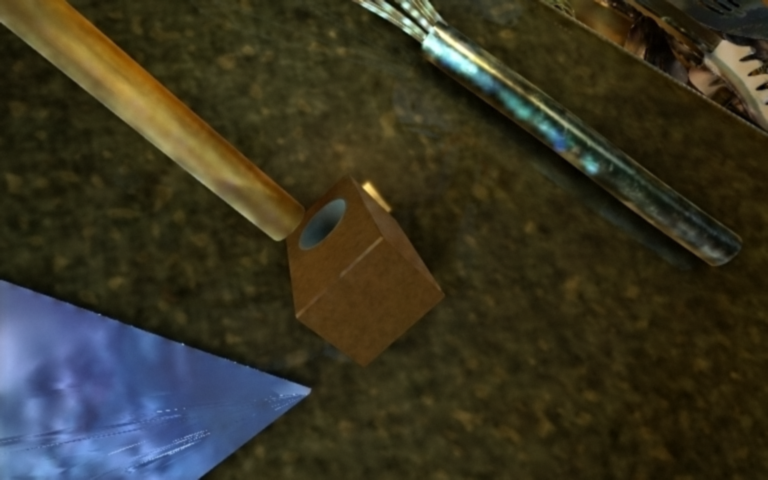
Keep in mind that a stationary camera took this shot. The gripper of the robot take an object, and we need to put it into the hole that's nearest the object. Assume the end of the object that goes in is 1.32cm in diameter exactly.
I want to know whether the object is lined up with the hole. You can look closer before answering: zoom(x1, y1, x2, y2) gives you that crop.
zoom(170, 70, 460, 360)
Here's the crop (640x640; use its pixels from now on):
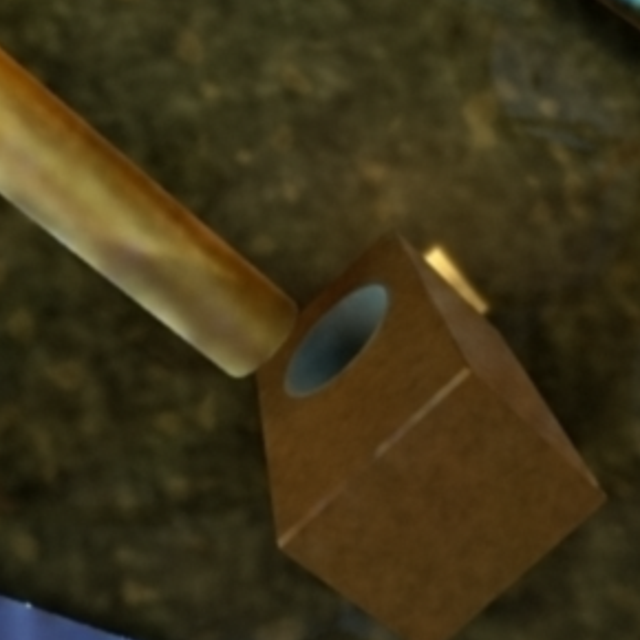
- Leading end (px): [269, 344]
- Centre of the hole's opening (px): [336, 338]
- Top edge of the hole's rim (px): [382, 286]
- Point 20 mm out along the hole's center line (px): [224, 239]
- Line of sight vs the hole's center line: 69 degrees
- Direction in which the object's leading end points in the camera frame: [0.64, 0.59, 0.49]
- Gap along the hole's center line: 5 mm
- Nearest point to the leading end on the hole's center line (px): [310, 315]
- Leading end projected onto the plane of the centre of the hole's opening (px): [296, 366]

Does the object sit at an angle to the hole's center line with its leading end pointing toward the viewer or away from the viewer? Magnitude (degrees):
Away, 1 degree

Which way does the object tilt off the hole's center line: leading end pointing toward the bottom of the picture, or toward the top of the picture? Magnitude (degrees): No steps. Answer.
Up, 1 degree

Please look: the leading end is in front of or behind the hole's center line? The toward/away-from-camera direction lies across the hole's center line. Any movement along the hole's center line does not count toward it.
Behind

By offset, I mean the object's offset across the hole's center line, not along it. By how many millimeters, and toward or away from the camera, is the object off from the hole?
5 mm away from the camera.
